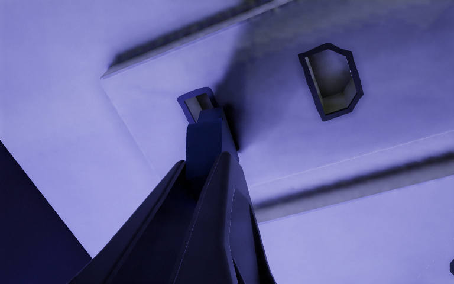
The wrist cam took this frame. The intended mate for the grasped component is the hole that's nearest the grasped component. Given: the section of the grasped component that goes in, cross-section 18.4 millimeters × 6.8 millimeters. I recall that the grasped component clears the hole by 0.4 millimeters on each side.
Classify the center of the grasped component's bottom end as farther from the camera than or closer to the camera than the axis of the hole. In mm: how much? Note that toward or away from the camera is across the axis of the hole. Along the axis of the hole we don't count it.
farther, 1 mm
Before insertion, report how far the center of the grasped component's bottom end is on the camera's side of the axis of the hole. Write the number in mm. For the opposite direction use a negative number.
-1
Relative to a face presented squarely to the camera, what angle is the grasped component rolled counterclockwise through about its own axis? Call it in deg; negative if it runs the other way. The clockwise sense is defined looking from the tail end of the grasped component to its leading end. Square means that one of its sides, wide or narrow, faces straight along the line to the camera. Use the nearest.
27
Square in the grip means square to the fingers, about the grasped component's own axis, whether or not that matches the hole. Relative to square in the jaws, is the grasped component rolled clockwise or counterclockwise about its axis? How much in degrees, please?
clockwise, 1°
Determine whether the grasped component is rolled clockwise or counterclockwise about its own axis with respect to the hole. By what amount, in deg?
clockwise, 8°
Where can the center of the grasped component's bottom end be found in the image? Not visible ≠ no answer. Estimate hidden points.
[220, 135]
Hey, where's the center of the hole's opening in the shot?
[208, 124]
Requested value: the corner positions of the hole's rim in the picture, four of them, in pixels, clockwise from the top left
[183, 100], [206, 92], [233, 147], [210, 153]
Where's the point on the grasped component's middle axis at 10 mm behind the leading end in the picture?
[215, 155]
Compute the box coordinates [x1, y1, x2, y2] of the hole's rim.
[183, 92, 233, 153]
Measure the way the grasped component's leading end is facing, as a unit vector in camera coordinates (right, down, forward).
[0.10, -0.54, 0.84]
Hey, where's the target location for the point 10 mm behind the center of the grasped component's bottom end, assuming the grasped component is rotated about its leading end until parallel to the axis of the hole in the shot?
[215, 154]
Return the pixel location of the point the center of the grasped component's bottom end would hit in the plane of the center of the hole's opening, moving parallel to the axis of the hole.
[221, 131]
